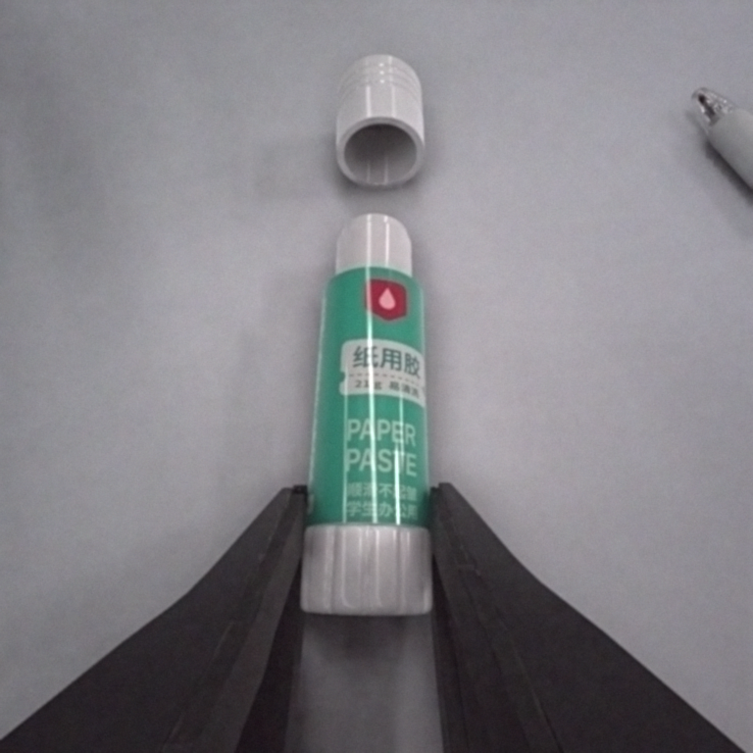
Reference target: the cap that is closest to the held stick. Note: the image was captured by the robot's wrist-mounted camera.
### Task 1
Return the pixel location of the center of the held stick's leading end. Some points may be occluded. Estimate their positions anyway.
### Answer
[374, 237]

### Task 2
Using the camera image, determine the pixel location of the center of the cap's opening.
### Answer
[380, 155]

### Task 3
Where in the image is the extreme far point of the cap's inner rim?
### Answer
[380, 184]

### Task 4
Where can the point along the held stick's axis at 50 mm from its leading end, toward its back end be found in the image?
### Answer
[370, 412]

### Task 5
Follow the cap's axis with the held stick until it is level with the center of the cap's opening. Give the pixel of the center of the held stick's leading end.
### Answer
[373, 162]

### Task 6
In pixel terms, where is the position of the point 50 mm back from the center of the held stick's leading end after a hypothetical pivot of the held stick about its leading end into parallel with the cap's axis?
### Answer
[375, 414]

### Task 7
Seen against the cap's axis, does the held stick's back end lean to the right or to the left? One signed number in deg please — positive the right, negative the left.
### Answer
-1

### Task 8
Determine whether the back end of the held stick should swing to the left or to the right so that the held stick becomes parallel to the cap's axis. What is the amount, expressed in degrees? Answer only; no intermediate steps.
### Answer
Right, 1 deg

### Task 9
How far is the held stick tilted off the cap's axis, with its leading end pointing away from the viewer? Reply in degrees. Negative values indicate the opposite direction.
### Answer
+1

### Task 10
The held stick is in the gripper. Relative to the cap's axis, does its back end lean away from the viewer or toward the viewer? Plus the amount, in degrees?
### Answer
Toward, 1 deg

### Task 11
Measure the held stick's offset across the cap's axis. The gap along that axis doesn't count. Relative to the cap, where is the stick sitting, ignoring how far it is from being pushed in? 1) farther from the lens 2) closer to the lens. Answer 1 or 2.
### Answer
1
